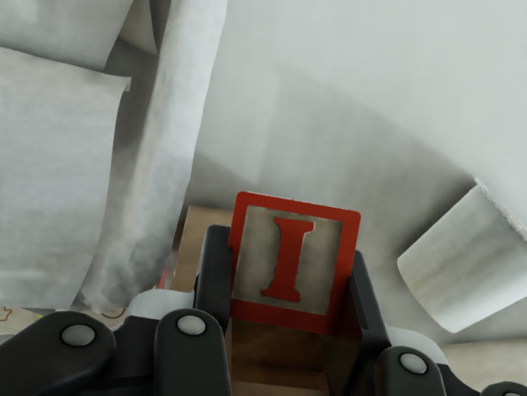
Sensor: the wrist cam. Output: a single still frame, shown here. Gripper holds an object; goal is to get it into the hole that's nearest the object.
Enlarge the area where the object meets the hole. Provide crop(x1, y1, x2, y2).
crop(90, 96, 390, 396)
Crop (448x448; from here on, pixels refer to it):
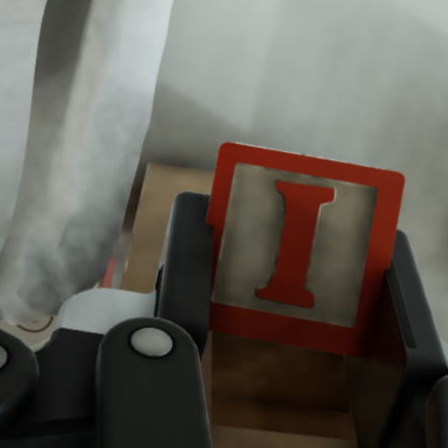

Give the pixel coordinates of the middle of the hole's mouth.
(298, 375)

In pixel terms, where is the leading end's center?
(278, 322)

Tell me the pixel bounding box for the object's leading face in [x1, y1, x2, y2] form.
[187, 292, 373, 360]

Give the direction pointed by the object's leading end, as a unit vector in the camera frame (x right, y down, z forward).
[-0.17, 0.98, 0.01]

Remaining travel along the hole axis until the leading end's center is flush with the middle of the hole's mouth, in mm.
7 mm

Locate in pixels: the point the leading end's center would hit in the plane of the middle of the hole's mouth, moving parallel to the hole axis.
(272, 354)

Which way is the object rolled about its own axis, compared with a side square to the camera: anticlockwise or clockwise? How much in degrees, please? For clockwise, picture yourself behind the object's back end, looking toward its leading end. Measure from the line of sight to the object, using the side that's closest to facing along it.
3.1° anticlockwise

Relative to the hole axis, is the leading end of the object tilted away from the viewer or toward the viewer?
Toward

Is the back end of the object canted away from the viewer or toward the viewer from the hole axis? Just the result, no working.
Away

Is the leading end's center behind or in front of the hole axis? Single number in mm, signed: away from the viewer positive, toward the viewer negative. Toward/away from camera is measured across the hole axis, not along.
4

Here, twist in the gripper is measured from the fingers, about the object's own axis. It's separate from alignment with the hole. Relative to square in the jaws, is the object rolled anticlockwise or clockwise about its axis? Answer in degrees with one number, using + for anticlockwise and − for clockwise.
-6.9

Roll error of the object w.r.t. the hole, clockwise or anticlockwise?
Clockwise

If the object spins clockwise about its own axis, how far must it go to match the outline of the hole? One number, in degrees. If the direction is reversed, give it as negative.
-6.4

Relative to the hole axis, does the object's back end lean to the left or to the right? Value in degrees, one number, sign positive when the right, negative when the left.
-1.9
